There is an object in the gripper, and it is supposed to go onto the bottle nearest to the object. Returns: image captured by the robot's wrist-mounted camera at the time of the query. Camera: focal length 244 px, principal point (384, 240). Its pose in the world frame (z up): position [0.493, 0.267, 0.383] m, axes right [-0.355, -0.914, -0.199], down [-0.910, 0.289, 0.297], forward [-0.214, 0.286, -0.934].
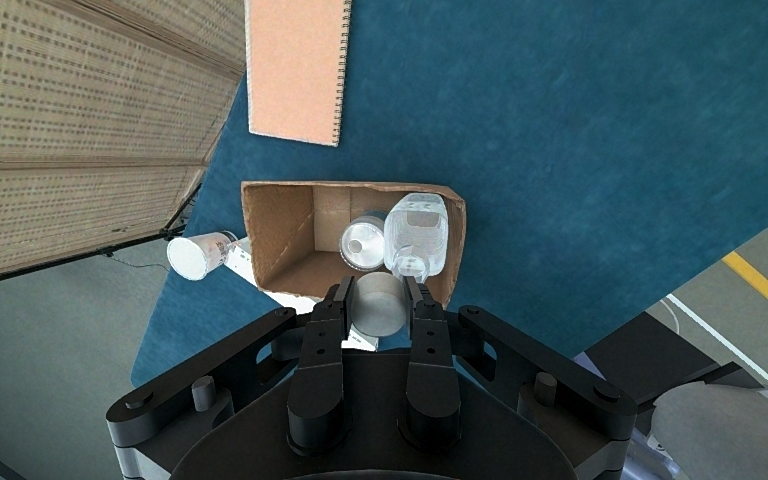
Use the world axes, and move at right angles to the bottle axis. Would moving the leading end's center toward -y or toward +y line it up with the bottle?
-y

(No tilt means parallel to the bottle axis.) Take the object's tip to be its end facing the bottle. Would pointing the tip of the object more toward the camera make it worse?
Yes

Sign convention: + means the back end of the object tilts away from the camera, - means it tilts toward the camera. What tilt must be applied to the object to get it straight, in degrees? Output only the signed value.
-4

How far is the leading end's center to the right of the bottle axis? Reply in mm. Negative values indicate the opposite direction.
-14.3

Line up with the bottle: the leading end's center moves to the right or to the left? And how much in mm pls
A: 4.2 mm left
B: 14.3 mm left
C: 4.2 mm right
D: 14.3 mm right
D

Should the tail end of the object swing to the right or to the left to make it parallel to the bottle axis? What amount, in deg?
14° left

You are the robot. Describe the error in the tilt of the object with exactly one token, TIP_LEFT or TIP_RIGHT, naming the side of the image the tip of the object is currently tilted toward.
TIP_LEFT

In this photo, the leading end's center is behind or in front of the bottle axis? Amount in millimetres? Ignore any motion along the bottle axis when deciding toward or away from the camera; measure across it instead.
10.4 mm behind

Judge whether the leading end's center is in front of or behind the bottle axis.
behind

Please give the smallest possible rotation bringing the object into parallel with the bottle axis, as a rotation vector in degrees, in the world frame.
[-8, 12, 0]

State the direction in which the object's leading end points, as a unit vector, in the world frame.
[0.20, 0.14, -0.97]

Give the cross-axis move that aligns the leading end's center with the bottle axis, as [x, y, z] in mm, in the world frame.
[-0.4, -17.7, 0.0]

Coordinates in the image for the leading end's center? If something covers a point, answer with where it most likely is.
(379, 293)

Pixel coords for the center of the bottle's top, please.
(409, 271)

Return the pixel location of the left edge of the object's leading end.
(353, 288)

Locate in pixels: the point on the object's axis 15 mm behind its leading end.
(378, 310)

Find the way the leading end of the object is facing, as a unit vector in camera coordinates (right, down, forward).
[-0.01, -0.43, 0.90]

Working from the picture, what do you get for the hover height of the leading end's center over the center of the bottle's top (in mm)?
23.1

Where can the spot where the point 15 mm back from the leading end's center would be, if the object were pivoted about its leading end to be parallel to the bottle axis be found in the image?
(373, 307)

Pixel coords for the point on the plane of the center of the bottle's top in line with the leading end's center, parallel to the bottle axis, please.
(386, 277)
